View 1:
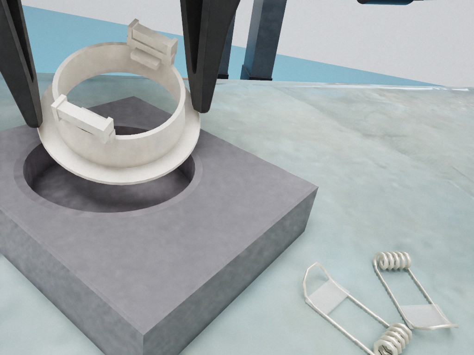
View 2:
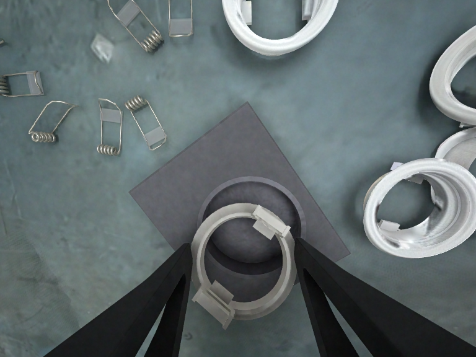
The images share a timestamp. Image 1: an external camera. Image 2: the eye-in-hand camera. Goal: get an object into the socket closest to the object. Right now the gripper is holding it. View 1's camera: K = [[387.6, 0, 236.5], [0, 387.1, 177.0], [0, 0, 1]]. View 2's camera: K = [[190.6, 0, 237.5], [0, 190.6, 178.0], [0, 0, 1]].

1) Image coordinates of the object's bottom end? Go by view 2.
(243, 256)

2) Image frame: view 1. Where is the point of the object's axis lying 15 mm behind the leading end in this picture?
(121, 92)

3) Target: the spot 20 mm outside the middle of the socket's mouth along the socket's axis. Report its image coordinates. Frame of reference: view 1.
(113, 115)

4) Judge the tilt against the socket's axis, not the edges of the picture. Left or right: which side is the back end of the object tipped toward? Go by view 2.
Right

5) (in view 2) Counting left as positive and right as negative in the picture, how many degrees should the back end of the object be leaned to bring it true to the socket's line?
2°

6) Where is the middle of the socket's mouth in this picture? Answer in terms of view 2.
(250, 230)

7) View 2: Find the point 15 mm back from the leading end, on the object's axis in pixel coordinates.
(243, 259)

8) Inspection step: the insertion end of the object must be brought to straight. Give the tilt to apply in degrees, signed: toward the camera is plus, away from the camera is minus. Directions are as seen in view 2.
27°

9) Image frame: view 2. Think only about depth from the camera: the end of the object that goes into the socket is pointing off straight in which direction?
Away from the camera

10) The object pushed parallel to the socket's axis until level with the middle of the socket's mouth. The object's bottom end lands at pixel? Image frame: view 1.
(123, 149)

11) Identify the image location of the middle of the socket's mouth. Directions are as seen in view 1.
(114, 162)

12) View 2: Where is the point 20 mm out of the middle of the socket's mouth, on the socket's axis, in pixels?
(250, 245)

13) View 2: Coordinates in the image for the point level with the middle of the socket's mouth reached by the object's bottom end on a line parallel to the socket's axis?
(244, 243)

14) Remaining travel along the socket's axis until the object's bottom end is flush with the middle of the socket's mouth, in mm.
15 mm

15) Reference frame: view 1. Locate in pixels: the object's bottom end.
(122, 117)

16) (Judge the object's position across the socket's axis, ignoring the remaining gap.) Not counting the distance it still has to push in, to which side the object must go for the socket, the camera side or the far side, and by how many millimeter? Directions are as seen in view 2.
To the camera side, 10 mm.
